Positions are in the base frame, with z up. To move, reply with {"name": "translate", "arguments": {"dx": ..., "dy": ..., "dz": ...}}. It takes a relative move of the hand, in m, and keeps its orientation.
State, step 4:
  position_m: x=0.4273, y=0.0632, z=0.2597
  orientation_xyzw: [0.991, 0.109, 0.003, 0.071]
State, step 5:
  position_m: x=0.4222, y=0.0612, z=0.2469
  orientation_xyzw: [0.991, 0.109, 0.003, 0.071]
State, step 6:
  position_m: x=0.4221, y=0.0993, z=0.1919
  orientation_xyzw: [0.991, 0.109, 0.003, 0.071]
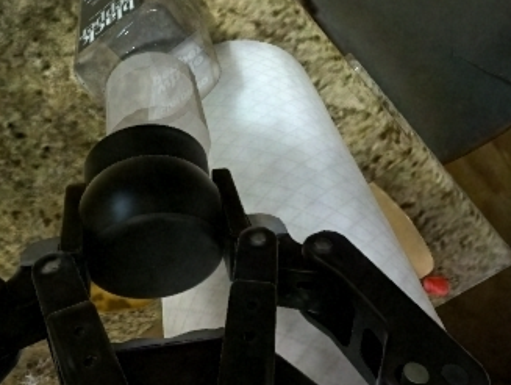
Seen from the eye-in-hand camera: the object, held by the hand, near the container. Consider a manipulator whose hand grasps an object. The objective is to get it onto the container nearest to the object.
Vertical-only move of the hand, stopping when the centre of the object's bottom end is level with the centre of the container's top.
{"name": "translate", "arguments": {"dx": 0.0000, "dy": 0.0000, "dz": -0.0093}}
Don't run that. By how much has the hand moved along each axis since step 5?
x=-0.0001, y=0.0381, z=-0.0550
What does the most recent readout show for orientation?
[0.991, 0.109, 0.003, 0.071]
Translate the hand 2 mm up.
{"name": "translate", "arguments": {"dx": 0.0000, "dy": 0.0000, "dz": 0.0020}}
